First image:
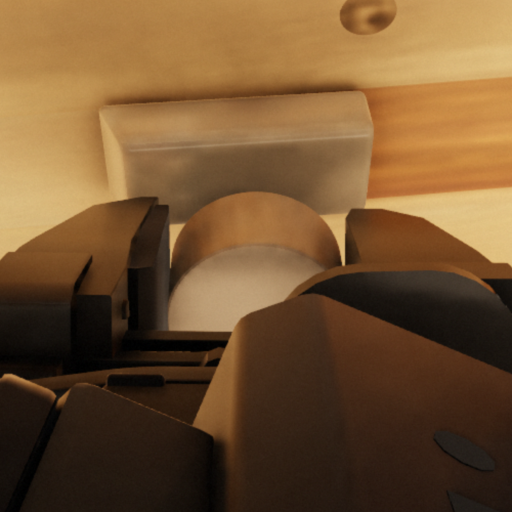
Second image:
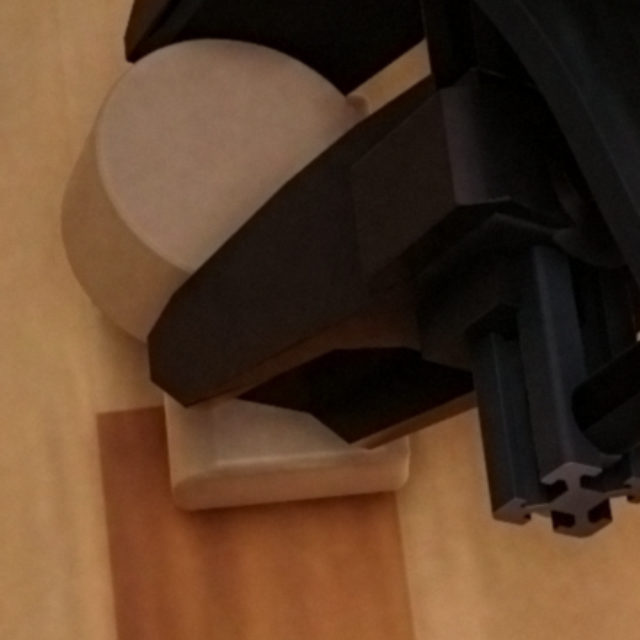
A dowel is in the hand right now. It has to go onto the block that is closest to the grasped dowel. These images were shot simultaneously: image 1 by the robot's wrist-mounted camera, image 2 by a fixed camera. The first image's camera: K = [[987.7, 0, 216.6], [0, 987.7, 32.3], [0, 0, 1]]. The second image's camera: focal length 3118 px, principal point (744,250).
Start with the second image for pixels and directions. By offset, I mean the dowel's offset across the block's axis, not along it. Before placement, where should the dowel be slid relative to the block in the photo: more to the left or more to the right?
It should be slid more to the right.
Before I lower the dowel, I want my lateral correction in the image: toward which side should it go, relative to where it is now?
The right.
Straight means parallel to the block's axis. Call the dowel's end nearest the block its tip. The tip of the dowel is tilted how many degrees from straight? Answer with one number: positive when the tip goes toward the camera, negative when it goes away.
+5.0°
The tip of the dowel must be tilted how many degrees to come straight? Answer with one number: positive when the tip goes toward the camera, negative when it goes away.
-5.0°
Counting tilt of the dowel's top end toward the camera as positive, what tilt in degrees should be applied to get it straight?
5.0°
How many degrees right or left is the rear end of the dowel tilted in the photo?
17.5° right.
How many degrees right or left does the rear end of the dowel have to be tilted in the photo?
17.5° left.
